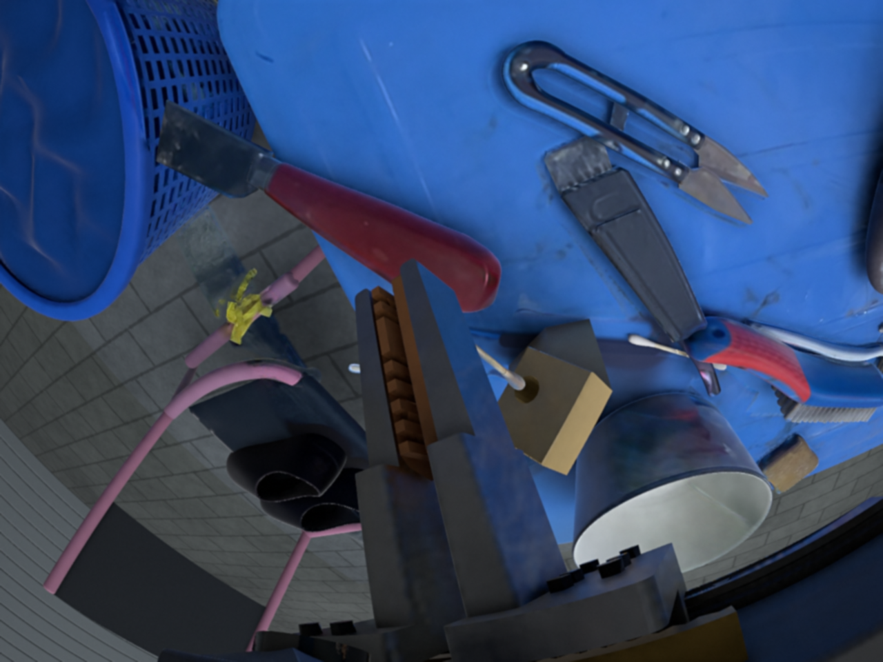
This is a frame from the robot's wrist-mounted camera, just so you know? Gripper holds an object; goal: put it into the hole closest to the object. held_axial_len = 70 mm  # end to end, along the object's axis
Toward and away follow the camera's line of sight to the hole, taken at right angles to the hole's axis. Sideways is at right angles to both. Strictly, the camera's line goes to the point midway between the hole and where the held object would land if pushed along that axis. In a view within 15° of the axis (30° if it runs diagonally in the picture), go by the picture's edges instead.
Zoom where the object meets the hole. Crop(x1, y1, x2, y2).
crop(470, 320, 600, 450)
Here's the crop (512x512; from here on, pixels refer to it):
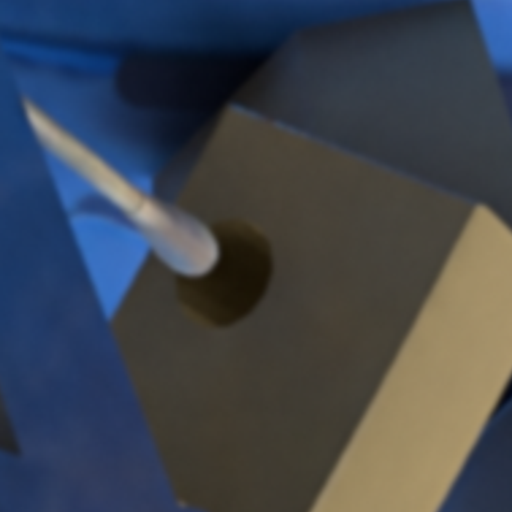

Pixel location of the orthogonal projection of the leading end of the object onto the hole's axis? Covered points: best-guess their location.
(184, 246)

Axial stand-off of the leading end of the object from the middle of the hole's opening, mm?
7 mm

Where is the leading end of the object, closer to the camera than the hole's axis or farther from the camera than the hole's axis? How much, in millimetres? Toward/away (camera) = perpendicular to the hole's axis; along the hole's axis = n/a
closer, 2 mm

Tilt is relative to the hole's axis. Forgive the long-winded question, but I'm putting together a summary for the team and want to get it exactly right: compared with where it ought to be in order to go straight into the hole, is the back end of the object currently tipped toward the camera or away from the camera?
Toward

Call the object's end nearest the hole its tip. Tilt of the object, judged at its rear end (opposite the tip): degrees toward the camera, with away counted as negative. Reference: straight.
8°

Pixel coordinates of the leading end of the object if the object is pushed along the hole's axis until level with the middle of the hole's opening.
(241, 284)

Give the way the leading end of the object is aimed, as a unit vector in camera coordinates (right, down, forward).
[0.53, 0.41, 0.74]

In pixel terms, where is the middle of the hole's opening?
(223, 272)

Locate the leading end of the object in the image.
(202, 258)

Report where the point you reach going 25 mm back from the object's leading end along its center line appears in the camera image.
(74, 155)
